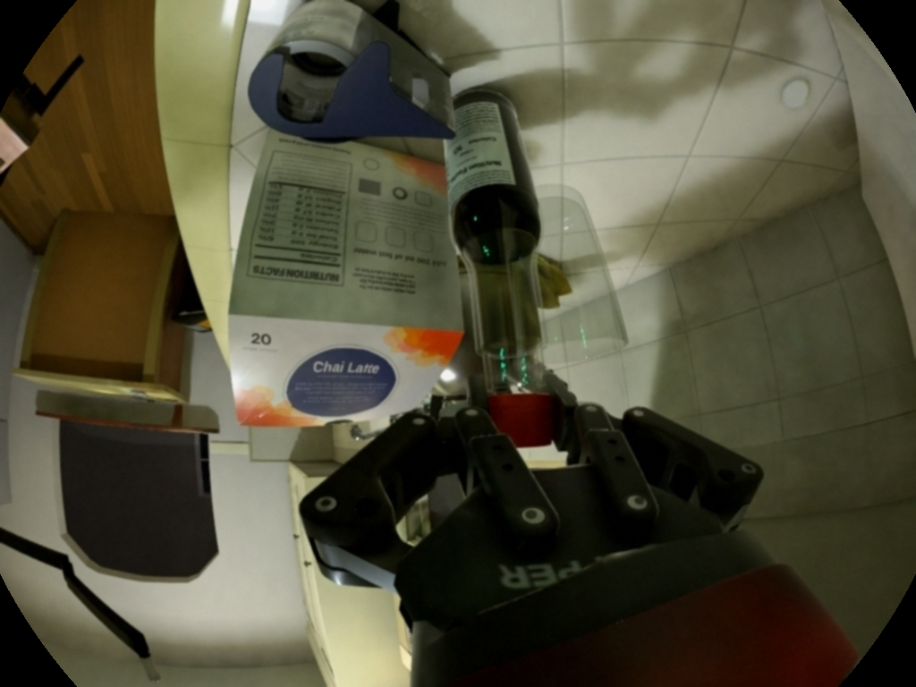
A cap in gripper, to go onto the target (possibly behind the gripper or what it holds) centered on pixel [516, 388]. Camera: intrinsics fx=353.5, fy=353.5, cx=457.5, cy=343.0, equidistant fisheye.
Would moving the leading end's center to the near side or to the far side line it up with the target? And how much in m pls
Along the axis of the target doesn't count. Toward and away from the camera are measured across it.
Unclear from this view: somewhere between 0.0170 m to the near side and 0.0010 m to the far side. A closer look or another angle would help.

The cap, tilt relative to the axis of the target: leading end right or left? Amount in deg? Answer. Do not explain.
4° right

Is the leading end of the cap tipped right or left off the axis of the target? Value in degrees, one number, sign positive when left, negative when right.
-4

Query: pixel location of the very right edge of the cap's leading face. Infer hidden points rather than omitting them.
x=551, y=395

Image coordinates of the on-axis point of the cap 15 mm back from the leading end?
x=517, y=429

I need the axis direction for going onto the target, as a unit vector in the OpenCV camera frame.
[-0.07, -0.97, 0.24]

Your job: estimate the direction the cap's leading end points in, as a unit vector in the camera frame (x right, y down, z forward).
[0.00, -0.97, 0.23]

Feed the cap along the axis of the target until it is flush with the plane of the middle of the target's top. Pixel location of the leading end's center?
x=515, y=390

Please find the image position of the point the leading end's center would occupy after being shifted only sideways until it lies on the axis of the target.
x=516, y=394
